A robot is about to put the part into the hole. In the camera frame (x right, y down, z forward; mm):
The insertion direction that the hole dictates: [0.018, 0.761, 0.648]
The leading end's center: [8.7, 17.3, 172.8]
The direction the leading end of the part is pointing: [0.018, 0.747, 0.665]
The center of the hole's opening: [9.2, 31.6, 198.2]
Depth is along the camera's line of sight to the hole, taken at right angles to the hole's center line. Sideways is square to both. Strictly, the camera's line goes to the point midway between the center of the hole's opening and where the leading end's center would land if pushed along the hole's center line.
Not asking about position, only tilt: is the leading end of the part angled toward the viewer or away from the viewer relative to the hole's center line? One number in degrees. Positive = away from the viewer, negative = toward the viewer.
1.2
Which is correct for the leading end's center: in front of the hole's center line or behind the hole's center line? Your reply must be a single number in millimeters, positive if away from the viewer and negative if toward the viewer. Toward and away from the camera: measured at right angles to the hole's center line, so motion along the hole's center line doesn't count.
-10.1
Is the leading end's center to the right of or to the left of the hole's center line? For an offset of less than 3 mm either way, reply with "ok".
ok
